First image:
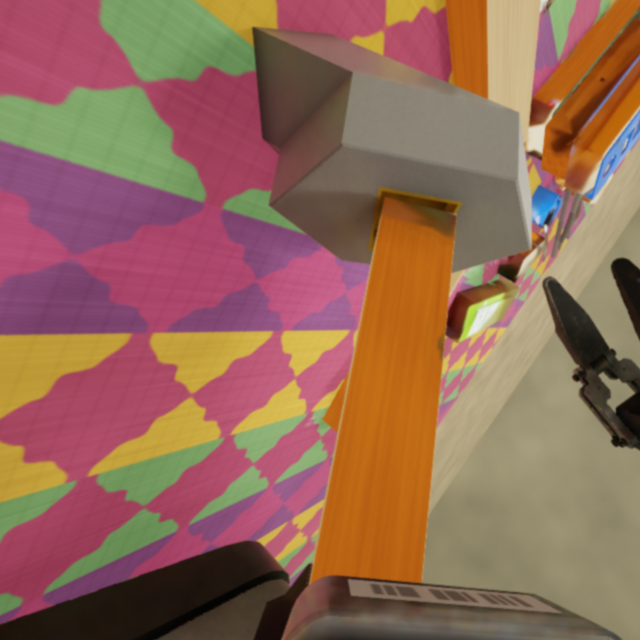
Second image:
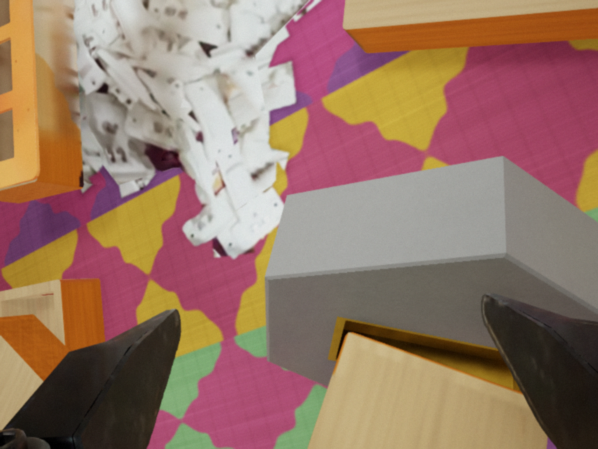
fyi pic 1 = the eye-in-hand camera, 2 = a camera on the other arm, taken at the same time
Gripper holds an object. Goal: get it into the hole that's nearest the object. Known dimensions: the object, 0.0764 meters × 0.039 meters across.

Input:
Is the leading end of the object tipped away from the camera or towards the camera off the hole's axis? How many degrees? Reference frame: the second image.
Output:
Towards, 2°
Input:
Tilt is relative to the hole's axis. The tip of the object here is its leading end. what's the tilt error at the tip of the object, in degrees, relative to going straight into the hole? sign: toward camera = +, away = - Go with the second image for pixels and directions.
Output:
+2°
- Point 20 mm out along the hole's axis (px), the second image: [432, 409]
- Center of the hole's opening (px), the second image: [434, 360]
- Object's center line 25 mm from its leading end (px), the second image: [418, 442]
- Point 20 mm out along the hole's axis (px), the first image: [405, 260]
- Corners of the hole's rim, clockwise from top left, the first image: [381, 190], [457, 204], [427, 257], [370, 249]
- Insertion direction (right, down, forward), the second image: [0.20, -0.80, 0.57]
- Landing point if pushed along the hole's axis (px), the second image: [434, 360]
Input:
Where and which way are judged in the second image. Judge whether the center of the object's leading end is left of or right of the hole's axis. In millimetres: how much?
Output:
Left, 0.1 mm
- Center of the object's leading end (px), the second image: [433, 379]
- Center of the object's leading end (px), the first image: [408, 242]
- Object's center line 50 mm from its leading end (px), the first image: [396, 317]
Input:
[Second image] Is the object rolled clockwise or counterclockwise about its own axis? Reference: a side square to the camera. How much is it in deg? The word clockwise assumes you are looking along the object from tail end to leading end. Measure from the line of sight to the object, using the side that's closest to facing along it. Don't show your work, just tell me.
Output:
Clockwise, 10°
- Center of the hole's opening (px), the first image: [408, 229]
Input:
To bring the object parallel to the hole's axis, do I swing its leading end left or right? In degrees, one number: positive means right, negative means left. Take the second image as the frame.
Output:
-9
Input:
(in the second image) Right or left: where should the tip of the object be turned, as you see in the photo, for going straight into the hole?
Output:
left
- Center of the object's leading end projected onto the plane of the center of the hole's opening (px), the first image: [409, 229]
